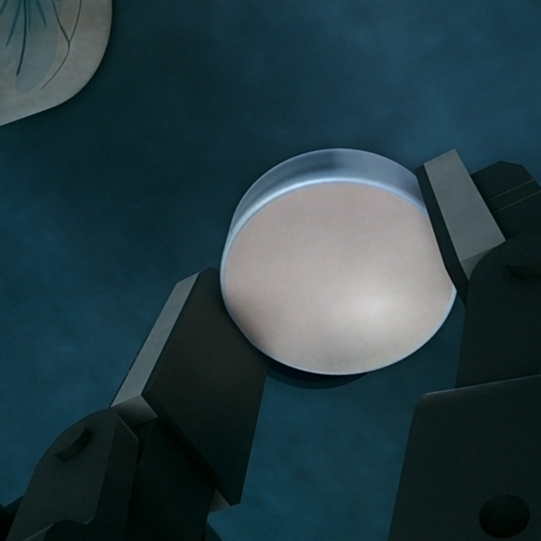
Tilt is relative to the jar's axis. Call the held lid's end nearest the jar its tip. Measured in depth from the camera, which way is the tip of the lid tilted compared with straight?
Toward the camera
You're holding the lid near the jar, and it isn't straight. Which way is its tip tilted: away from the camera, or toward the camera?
toward
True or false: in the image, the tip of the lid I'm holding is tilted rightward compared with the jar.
False
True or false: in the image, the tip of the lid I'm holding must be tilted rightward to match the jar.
True
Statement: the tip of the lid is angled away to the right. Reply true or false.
false
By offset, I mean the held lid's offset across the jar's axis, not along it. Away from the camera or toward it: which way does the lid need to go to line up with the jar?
away
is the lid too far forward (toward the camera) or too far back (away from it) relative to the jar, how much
too far forward, 17.2 mm
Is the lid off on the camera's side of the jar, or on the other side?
the camera's side
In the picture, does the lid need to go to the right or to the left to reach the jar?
It needs to go to the left.
